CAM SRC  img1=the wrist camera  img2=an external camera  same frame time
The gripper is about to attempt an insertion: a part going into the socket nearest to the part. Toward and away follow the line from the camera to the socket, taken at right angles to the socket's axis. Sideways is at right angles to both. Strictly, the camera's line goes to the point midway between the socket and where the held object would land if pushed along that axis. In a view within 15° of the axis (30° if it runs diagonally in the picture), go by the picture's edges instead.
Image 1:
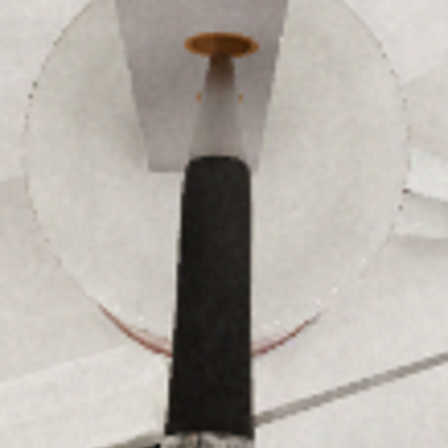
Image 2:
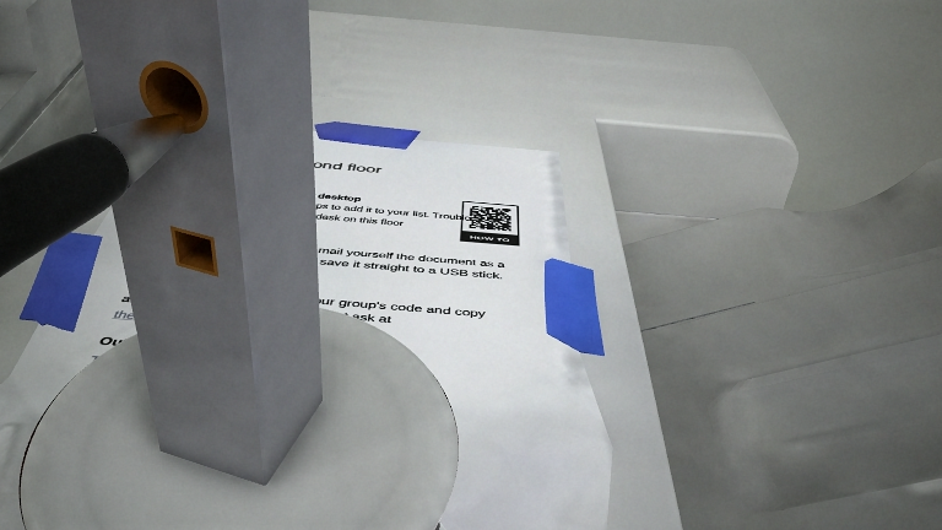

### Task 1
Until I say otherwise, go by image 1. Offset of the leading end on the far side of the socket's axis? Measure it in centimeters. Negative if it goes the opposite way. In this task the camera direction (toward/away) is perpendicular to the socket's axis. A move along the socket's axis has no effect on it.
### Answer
0.43

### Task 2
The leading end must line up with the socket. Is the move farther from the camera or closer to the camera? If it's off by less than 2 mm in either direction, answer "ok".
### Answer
Closer

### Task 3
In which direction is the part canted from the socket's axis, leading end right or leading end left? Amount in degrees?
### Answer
Left, 0.1°

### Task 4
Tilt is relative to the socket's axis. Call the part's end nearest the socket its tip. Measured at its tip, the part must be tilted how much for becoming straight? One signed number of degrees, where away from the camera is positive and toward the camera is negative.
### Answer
-6.7°

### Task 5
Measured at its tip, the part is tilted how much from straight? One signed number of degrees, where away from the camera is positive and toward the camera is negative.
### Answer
+6.7°
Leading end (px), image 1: (221, 56)
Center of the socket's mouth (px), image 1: (221, 45)
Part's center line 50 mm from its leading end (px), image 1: (209, 403)
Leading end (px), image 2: (176, 123)
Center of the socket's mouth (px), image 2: (173, 97)
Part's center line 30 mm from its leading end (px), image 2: (38, 200)
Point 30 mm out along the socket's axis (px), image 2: (37, 194)
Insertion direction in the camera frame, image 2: [0.31, -0.55, 0.77]
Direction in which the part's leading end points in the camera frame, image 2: [0.30, -0.45, 0.84]
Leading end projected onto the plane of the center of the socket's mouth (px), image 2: (177, 123)
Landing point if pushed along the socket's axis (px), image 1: (221, 54)
